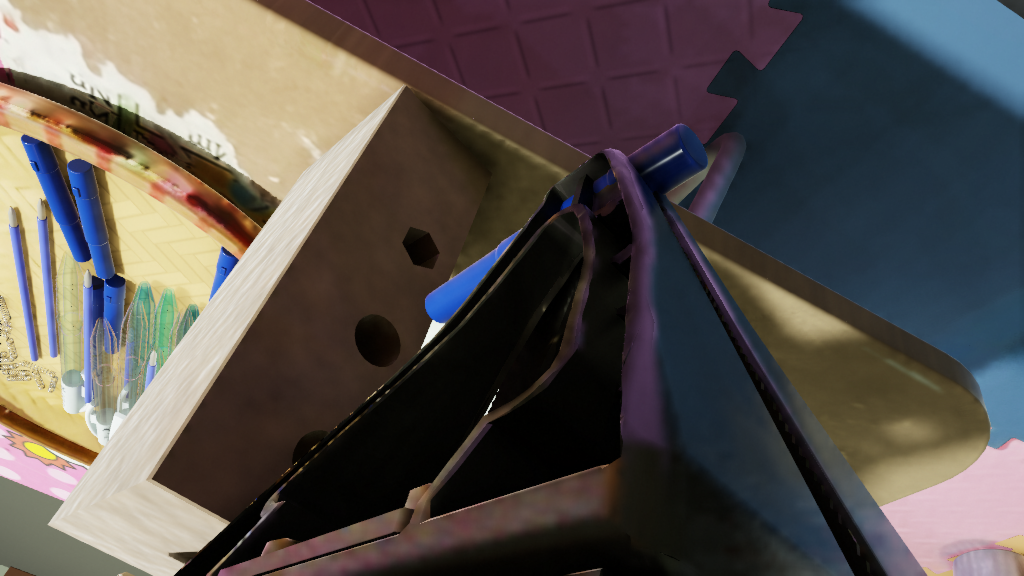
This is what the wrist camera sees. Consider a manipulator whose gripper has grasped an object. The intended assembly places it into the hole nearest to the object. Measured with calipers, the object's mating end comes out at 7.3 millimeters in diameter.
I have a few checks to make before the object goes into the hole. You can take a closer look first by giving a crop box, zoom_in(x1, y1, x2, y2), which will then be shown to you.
zoom_in(320, 240, 530, 450)
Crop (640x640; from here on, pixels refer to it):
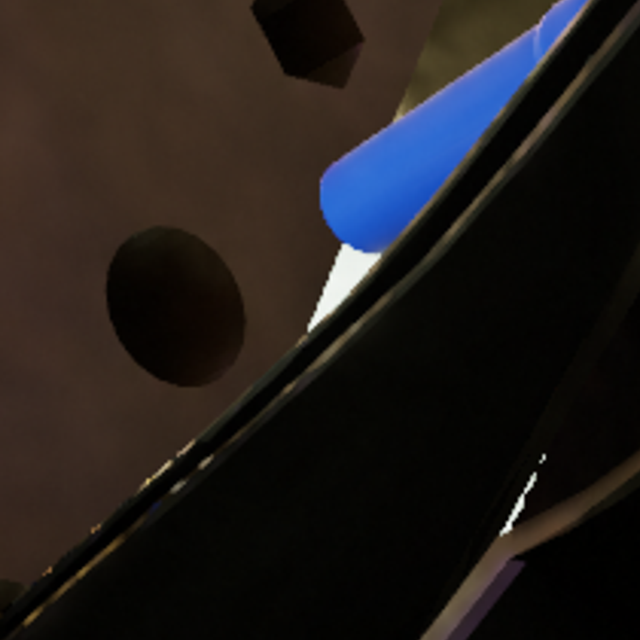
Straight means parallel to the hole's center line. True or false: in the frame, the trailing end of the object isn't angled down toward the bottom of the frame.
True
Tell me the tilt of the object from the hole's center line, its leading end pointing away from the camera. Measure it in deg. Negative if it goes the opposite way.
0
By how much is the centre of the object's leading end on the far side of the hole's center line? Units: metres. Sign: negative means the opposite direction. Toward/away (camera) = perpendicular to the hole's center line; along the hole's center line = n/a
-0.0016
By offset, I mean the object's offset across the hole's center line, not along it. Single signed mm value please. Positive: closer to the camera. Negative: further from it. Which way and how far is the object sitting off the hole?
1.6
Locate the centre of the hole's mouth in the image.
(177, 305)
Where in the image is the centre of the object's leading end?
(358, 209)
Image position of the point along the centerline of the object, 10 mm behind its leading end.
(462, 142)
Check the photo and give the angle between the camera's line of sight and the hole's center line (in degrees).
40 deg
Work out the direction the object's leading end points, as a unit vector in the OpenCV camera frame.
[-0.68, 0.41, 0.61]
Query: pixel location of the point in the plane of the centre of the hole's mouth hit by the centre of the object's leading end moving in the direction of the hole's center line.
(159, 310)
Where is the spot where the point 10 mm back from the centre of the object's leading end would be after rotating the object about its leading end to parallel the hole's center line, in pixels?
(468, 153)
